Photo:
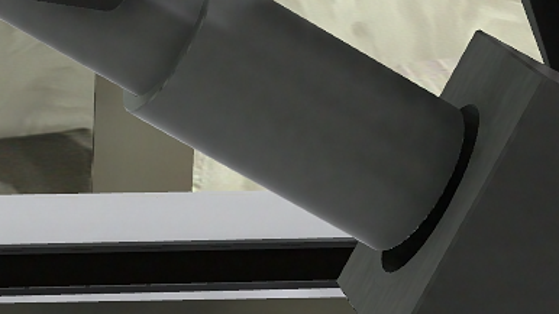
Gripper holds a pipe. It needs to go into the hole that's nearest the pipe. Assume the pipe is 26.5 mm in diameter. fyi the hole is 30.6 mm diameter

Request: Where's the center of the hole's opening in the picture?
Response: (429, 188)
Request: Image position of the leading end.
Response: (416, 178)
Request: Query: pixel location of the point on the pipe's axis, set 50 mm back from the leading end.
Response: (157, 30)
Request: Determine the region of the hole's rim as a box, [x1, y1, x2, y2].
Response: [381, 104, 479, 272]
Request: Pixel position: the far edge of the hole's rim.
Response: (408, 177)
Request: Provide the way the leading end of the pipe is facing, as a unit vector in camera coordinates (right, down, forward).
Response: [0.81, 0.47, 0.35]
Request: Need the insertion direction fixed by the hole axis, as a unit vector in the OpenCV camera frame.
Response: [0.86, 0.45, 0.24]
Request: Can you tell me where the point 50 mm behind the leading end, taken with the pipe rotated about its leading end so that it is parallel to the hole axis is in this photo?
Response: (145, 36)
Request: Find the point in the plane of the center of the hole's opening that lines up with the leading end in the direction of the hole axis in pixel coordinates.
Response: (430, 186)
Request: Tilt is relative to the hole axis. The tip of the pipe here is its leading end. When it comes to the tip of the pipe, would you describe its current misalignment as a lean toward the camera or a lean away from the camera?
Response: Away
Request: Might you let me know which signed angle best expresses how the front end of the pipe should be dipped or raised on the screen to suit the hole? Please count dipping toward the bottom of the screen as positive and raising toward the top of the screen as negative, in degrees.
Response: -2°
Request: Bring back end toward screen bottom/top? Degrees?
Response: Toward screen bottom, 2°
